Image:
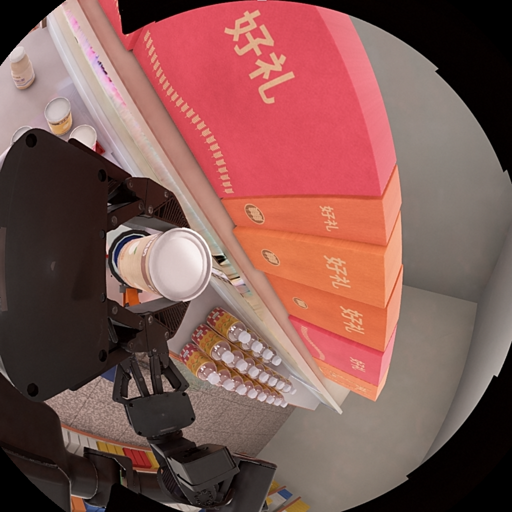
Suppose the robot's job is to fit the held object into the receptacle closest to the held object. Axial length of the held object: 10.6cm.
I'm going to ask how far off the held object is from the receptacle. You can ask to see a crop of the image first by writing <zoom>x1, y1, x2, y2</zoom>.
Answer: <zoom>80, 210, 200, 330</zoom>
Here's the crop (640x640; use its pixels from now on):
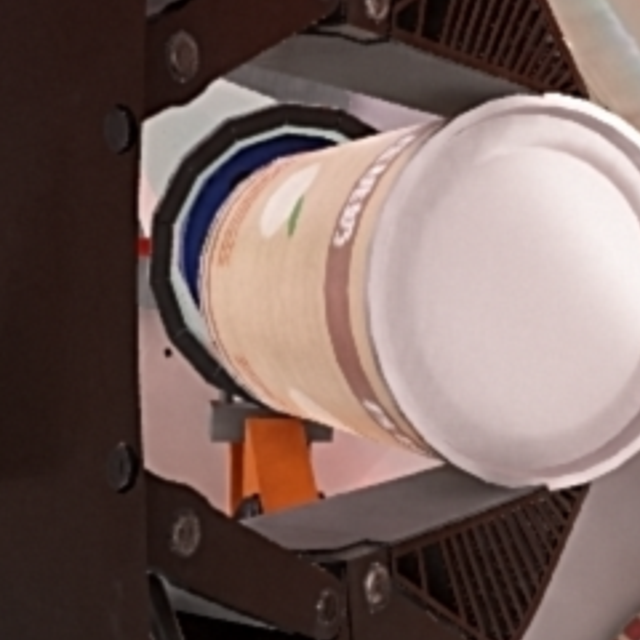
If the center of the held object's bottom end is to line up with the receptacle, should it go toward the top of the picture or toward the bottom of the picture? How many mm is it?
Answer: 0.5 mm up
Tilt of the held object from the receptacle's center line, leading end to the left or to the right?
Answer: left
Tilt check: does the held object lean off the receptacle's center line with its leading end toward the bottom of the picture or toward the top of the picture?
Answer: down
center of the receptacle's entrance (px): (297, 259)
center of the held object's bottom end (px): (322, 285)
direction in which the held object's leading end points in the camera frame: [-0.76, 0.02, 0.65]
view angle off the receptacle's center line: 15°
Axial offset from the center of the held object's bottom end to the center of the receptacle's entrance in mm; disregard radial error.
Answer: Can't tell exactly from this far: about 17 to 49 mm. A closer look would help.
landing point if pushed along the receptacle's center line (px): (298, 261)
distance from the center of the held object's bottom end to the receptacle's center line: 0.7 mm
